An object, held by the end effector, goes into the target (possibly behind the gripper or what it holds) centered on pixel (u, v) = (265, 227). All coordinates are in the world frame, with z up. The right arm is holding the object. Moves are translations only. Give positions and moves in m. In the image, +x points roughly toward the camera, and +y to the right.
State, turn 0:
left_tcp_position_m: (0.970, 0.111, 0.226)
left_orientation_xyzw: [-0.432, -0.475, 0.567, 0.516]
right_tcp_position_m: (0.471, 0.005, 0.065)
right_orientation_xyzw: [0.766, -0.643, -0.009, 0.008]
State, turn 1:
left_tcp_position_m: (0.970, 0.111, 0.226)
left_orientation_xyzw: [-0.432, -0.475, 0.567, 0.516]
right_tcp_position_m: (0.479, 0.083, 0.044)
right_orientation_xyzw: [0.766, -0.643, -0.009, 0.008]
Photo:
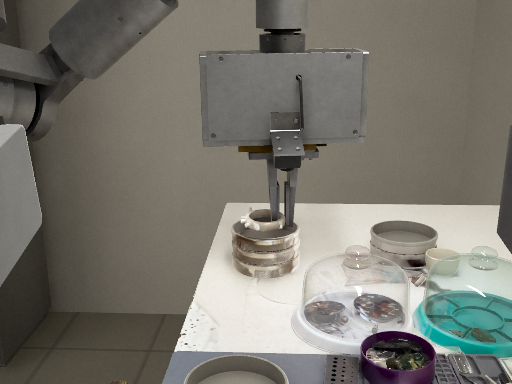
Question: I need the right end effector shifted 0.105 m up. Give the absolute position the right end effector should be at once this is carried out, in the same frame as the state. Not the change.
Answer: (0.479, 0.083, 0.149)

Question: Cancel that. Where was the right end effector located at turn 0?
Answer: (0.471, 0.005, 0.065)
